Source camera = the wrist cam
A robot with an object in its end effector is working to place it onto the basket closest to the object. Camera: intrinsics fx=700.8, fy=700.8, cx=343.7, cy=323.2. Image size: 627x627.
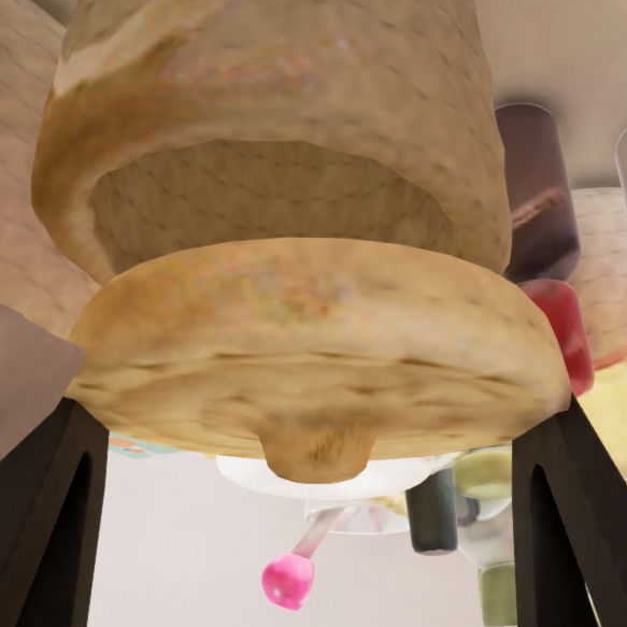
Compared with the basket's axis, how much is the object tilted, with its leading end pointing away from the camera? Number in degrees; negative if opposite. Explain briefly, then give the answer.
Leading end at x=319, y=333
20 mm back along its center line: x=316, y=456
If it were straight, that would be at x=317, y=452
The difference has a component of 6.0 px further from the camera
At about 2.1 px/mm, that's 6.0 / 2.1 = 2.9 mm
Its back end leans asin(2.9 / 20) = 8° that way, so its leading end points nearer to the camera
Answer: -8

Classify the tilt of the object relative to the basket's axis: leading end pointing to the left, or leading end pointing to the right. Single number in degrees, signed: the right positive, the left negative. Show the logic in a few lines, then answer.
Leading end at x=319, y=333
20 mm back along its center line: x=316, y=456
If it were straight, that would be at x=317, y=452
The difference has a component of 0.2 px to the left
At about 6.62 px/mm, that's 0.2 / 6.62 = 0.0 mm
Its back end leans asin(0.0 / 20) = 0° that way
Answer: 0

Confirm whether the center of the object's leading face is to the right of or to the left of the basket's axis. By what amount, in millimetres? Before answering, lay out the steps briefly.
Leading end at x=319, y=333, basket at x=285, y=263
Gap along the axis ≈ 13.7 mm
Pushed straight on, it lands at x=320, y=263
Its miss has a component of 34.8 px to the right
Scale that way ≈ 5.82 px/mm
Offset = 34.8 / 5.82 = 6.0 mm
Answer: 6.0 mm right
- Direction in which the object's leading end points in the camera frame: [0.01, -0.94, 0.35]
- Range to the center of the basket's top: 12.2 cm
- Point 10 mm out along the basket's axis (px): x=283, y=313
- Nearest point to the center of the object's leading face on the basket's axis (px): x=282, y=333
